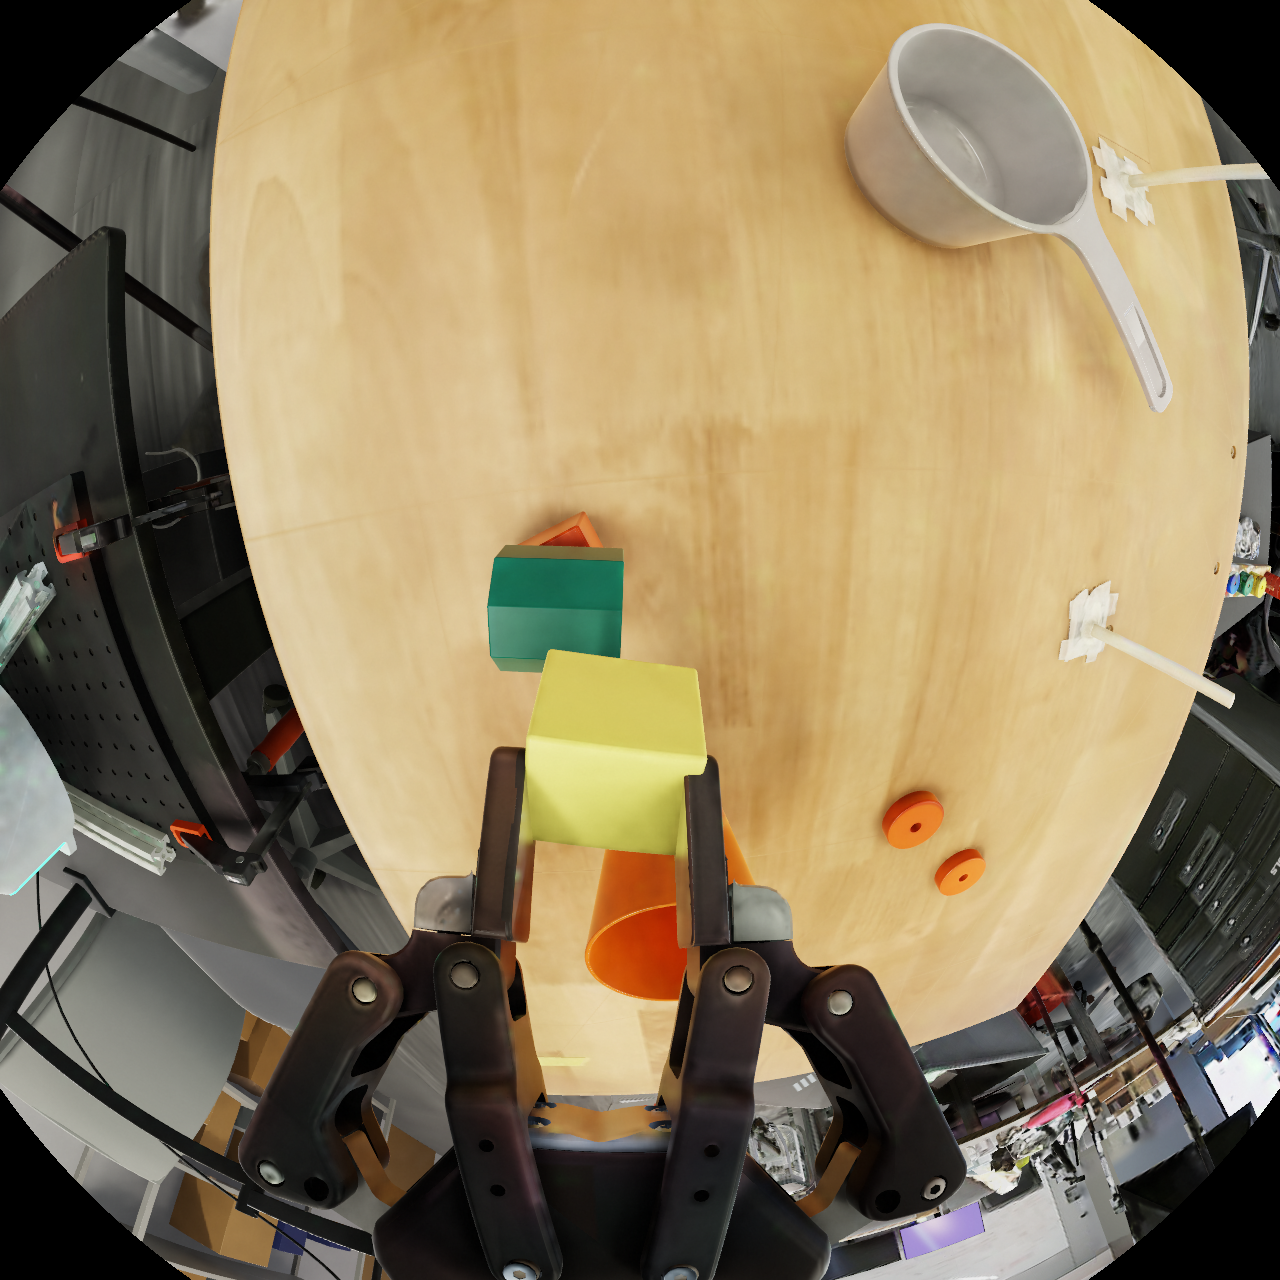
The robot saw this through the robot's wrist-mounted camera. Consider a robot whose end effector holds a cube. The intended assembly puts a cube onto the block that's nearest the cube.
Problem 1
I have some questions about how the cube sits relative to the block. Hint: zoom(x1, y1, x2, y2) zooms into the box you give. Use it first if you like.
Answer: zoom(350, 400, 830, 880)
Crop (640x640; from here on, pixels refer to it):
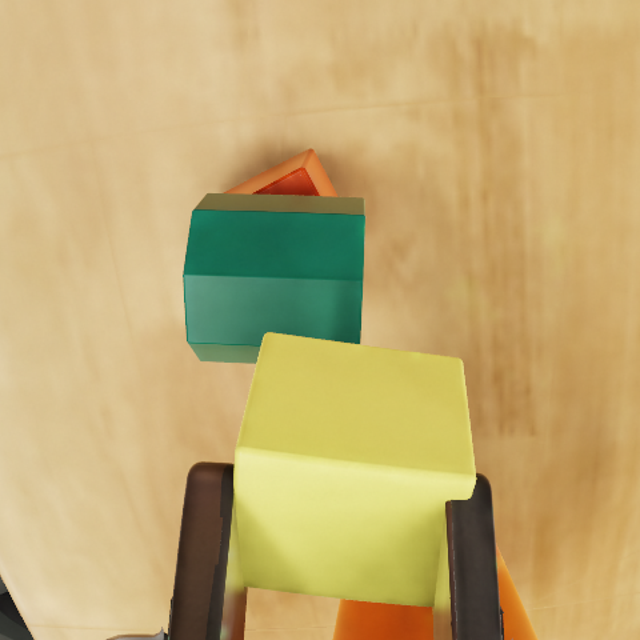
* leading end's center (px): (352, 416)
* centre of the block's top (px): (272, 313)
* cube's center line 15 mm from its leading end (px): (350, 467)
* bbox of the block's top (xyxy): [182, 271, 364, 353]
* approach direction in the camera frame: [-0.03, -0.40, 0.91]
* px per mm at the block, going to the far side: 4.4
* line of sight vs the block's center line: 24°
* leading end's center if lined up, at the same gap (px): (253, 377)
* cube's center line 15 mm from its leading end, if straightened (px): (351, 465)
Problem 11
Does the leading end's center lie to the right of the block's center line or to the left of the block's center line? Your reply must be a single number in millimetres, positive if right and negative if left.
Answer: +18.2
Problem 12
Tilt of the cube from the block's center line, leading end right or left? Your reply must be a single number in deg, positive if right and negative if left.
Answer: 0
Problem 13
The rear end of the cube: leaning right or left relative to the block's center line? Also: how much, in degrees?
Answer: 0°
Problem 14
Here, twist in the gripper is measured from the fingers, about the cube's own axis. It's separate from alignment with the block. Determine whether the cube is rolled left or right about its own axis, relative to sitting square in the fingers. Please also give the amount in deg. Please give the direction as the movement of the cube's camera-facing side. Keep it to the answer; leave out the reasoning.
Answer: 7° right
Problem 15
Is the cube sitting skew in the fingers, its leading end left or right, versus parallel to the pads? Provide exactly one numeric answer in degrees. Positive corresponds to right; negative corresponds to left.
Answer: +1
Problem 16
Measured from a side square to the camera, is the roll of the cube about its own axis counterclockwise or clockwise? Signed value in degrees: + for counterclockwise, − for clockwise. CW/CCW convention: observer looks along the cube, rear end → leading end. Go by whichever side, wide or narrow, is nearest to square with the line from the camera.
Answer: -6
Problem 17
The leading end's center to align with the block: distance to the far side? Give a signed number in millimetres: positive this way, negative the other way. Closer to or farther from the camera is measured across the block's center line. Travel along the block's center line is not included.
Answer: -4.9
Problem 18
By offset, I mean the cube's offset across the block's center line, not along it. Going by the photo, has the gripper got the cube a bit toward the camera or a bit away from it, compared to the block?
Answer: A bit away from the camera, 4.9 mm.
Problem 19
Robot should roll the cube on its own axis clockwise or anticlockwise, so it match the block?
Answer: anticlockwise
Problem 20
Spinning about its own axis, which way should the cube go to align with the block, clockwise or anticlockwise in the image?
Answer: It should go anticlockwise.
